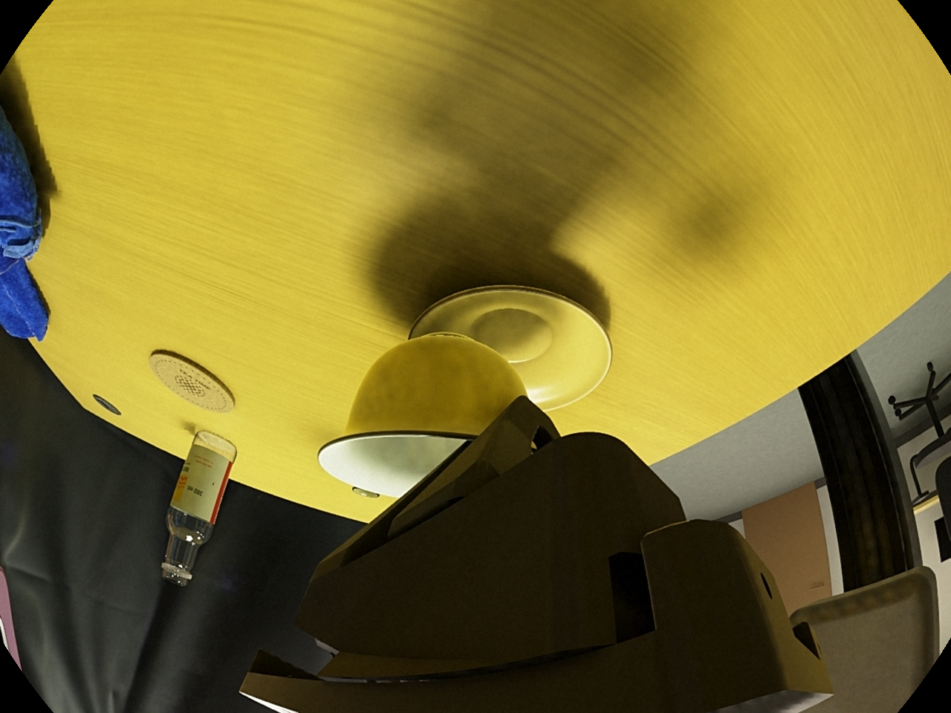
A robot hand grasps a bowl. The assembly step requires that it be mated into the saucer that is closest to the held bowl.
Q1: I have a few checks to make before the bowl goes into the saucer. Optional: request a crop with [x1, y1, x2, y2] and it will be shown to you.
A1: [180, 50, 710, 580]
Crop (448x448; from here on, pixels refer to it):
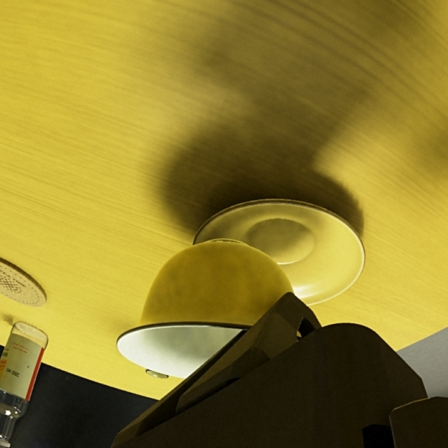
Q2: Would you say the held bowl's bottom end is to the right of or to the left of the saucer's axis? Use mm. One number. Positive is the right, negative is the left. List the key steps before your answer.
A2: Leading end at (225, 257), saucer at (278, 266)
Gap along the axis ≈ 4.1 mm
Pushed straight in, it lands at (226, 251)
Its miss has a component of 53.1 px to the left
Scale that way ≈ 1.86 px/mm
Offset = 53.1 / 1.86 = 28.5 mm
Answer: -28.5
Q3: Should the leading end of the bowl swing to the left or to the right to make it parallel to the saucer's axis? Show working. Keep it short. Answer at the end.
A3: Leading end at (225, 257)
30 mm back along its center line: (222, 309)
If it were straight, that would be at (216, 307)
The difference has a component of 5.7 px to the right
At about 2.11 px/mm, that's 5.7 / 2.11 = 2.7 mm
Its tail end leans asin(2.7 / 30) = 5° that way, so its leading end points to the left
Answer: Right
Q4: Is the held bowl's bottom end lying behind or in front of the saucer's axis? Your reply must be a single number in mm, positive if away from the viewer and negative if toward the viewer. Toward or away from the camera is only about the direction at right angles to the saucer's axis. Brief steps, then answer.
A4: Leading end at (225, 257), saucer at (278, 266)
Gap along the axis ≈ 4.1 mm
Pushed straight in, it lands at (226, 251)
Its miss has a component of 9.1 px toward the viewer
Scale that way ≈ 1.12 px/mm
Offset = 9.1 / 1.12 = 8.1 mm
Answer: -8.1
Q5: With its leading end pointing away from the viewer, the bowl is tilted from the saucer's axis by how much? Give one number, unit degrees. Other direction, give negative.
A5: -3
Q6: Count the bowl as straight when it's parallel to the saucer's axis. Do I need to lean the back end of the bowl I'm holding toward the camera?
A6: Yes.
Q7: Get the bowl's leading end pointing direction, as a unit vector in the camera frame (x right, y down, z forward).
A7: [0.01, -0.83, 0.55]
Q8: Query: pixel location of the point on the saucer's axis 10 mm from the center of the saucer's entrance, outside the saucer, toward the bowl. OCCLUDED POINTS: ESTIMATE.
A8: (277, 281)
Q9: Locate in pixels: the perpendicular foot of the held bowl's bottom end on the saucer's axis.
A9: (277, 272)
